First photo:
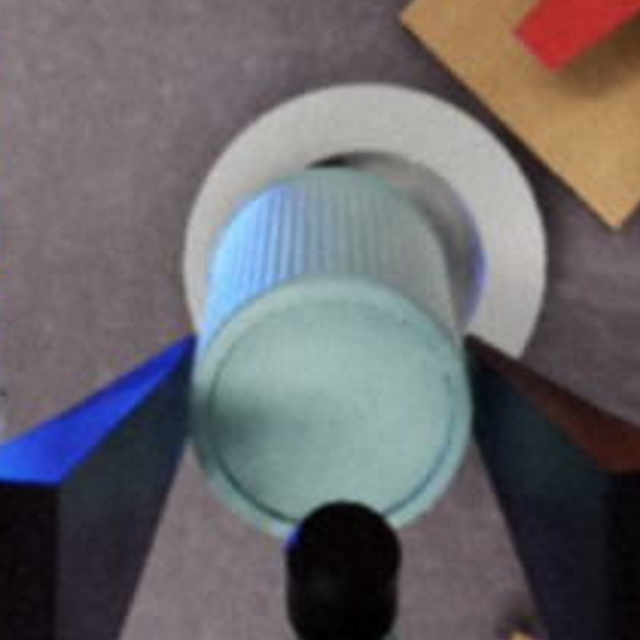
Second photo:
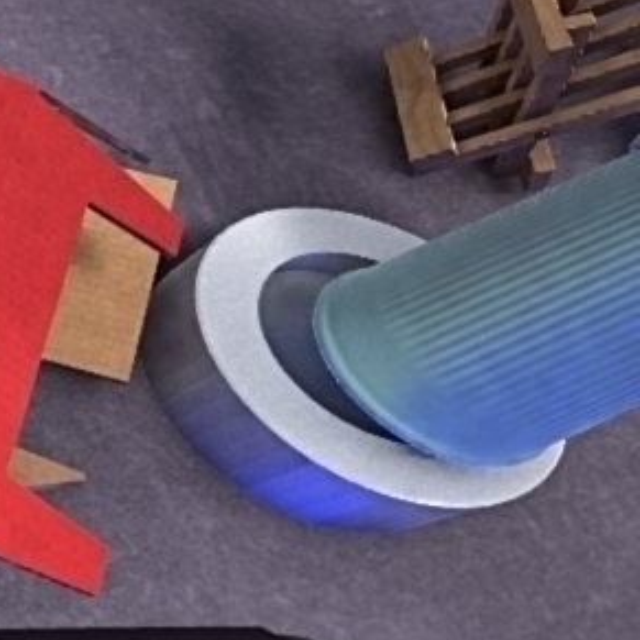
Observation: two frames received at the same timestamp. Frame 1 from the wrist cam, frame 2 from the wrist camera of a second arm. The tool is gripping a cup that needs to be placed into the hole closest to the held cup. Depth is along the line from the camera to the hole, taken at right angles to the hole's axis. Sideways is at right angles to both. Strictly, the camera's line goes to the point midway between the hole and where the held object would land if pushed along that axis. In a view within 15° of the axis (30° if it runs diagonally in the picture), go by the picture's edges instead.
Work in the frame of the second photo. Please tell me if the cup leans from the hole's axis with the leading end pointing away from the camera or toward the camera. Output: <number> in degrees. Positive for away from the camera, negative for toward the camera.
-4

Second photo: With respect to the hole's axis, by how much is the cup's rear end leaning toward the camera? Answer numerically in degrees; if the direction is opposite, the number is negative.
-4

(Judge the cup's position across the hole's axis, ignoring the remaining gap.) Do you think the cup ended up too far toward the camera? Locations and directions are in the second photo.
No

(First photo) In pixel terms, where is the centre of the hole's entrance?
[367, 269]

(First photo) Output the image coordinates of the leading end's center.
[329, 286]

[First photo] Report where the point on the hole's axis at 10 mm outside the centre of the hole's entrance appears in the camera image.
[368, 273]

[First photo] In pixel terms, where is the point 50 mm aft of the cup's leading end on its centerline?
[330, 328]

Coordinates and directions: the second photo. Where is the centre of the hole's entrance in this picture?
[376, 343]

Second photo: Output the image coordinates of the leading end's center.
[427, 364]

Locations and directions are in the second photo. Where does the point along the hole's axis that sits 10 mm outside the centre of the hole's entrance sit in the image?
[402, 330]

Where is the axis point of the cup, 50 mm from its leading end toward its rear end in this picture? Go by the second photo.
[598, 287]

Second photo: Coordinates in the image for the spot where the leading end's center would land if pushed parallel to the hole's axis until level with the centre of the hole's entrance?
[412, 371]

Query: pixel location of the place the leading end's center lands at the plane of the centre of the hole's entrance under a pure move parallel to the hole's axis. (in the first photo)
[329, 284]
